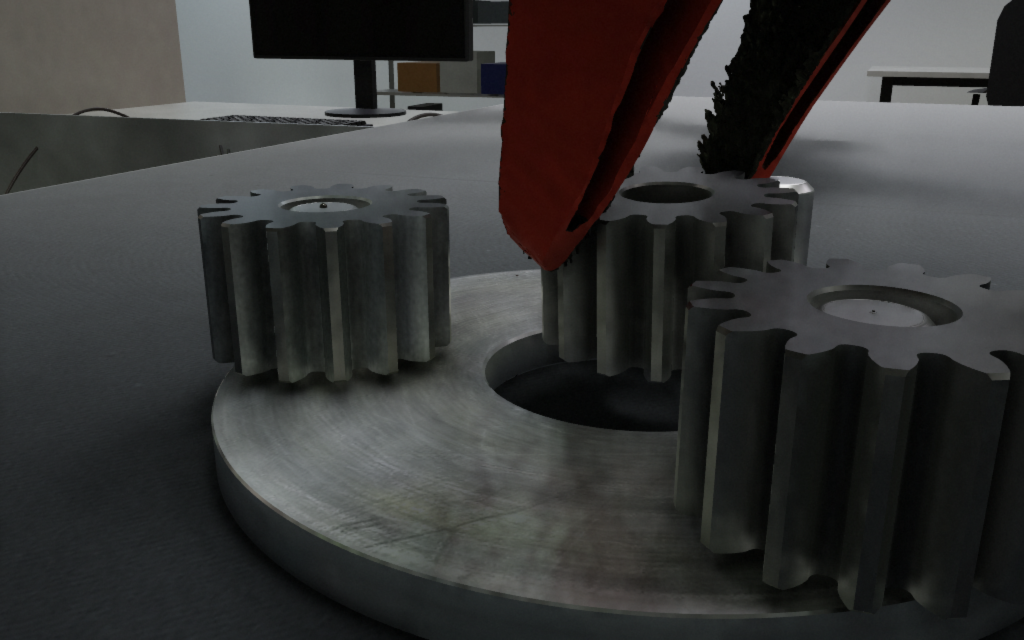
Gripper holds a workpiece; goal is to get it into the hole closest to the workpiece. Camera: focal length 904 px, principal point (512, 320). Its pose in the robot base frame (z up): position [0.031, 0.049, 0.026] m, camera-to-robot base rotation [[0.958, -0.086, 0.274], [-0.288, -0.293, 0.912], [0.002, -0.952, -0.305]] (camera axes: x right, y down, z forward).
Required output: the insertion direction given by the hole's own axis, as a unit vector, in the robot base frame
[0.00, 0.00, -1.00]
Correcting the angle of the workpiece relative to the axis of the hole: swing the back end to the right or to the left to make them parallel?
Right
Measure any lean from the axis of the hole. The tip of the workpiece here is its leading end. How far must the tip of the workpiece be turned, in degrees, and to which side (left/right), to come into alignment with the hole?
2 degrees, left
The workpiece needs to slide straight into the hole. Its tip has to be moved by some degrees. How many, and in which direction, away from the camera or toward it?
4 degrees, toward the camera.
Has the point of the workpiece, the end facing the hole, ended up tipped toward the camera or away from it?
Away from it
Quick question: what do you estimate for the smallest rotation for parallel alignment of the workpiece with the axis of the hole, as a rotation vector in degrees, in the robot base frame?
[-3, 3, 0]
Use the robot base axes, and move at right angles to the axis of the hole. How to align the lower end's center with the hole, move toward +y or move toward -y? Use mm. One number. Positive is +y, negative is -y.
-4.3
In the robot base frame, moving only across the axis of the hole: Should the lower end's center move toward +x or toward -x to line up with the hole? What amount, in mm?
7.4 mm -x
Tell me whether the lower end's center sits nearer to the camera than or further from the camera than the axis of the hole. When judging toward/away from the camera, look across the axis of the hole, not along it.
Further
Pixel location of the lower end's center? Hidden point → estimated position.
(662, 333)
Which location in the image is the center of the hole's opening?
(632, 368)
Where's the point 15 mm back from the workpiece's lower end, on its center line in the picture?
(664, 251)
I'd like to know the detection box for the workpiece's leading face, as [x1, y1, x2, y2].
[542, 293, 787, 383]
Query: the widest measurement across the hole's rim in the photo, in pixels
302
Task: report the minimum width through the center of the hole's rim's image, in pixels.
107
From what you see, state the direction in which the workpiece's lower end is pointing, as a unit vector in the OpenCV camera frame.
[0.04, 0.93, 0.36]
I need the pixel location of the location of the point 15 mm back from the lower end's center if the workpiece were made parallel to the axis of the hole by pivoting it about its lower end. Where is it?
(667, 249)
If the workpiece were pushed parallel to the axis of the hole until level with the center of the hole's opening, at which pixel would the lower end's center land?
(661, 355)
